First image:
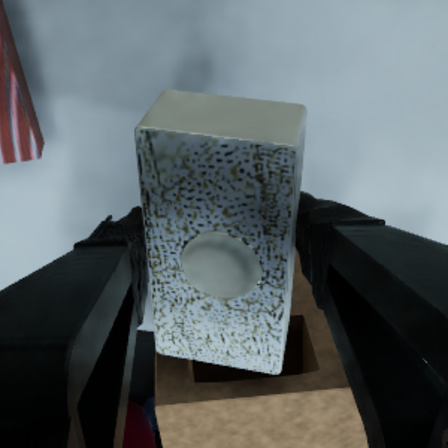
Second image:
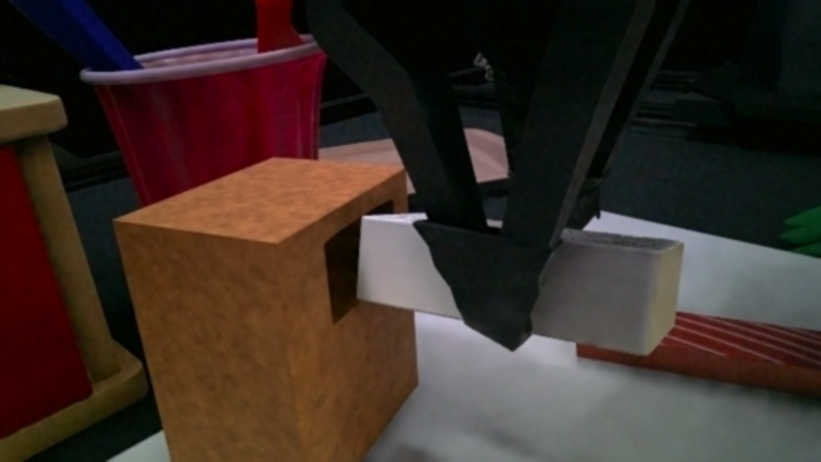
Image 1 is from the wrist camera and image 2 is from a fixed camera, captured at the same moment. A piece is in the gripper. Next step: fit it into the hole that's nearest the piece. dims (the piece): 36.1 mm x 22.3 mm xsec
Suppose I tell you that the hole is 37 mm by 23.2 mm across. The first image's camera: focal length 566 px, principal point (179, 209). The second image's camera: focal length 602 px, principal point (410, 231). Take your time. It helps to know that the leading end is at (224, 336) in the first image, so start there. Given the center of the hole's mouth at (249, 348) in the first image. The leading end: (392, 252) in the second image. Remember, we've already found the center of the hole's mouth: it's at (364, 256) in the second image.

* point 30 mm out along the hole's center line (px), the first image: (244, 270)
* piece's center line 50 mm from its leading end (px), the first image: (223, 196)
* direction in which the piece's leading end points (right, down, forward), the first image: [0.05, 0.82, 0.56]
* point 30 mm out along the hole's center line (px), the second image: (468, 271)
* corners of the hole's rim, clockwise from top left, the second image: (323, 241), (392, 196), (397, 268), (332, 326)
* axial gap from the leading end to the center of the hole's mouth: 4.6 mm
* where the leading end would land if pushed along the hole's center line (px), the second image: (377, 250)
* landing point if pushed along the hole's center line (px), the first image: (225, 347)
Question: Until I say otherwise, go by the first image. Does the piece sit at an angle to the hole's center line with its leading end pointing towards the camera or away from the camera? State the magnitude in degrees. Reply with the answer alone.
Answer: away, 0.9°
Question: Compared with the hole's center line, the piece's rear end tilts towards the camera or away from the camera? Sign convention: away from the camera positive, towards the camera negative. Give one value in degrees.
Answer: -0.9
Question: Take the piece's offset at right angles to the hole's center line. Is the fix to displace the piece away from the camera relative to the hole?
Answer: No
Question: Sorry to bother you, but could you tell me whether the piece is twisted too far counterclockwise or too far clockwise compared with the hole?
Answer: Clockwise
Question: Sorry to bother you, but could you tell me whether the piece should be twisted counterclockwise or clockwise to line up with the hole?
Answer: Counterclockwise
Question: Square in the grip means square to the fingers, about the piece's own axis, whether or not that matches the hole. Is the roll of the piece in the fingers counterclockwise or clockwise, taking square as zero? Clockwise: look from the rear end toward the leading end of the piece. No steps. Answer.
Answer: clockwise
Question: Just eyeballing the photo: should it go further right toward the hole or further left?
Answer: It should go further right.
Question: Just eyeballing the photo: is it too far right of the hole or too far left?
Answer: It's too far left.
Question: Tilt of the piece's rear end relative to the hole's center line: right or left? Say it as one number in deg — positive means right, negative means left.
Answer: +3.6
